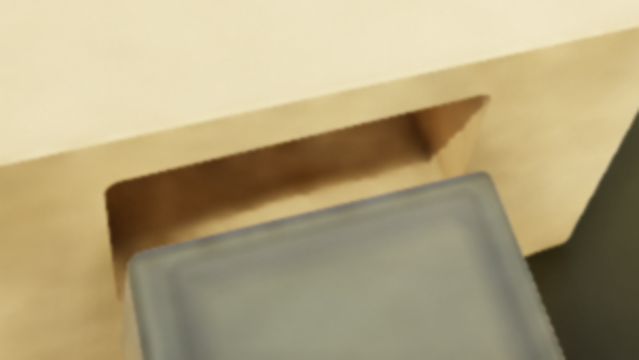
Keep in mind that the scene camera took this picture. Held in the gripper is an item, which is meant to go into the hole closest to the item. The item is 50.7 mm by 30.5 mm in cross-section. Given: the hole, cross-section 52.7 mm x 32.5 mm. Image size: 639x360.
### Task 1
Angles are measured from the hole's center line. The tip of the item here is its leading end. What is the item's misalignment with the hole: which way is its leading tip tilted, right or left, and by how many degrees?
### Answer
Right, 3 degrees
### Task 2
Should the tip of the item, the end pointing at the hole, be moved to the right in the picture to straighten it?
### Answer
No
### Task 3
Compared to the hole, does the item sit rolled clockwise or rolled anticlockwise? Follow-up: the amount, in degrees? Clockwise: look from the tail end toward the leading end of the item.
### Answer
clockwise, 3 degrees
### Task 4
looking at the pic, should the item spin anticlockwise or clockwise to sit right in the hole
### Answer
anticlockwise
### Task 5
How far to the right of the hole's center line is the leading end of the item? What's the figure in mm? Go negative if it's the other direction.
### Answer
-2
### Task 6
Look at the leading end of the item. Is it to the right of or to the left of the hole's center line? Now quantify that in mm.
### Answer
left, 2 mm
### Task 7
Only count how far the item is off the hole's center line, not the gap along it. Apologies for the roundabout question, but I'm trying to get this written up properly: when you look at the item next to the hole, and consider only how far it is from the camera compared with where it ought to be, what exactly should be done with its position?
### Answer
Move it closer to the camera
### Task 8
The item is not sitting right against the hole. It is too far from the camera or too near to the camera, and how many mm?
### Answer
Too far from the camera, by 6 mm.
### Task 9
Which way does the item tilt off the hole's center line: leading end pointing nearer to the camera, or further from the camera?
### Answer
nearer
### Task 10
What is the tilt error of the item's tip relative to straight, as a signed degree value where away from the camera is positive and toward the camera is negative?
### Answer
-6°
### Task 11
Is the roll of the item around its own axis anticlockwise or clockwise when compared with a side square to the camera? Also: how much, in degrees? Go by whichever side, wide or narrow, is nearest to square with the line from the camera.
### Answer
clockwise, 15 degrees
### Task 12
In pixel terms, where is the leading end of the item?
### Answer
(309, 247)
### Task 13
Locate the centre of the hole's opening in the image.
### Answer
(309, 196)
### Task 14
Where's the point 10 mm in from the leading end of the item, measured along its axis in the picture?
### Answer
(327, 311)
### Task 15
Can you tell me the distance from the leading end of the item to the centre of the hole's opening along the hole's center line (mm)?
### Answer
5 mm
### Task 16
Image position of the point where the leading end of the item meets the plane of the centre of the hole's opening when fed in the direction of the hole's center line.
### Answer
(300, 221)
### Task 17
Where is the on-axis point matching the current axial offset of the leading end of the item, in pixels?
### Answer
(318, 223)
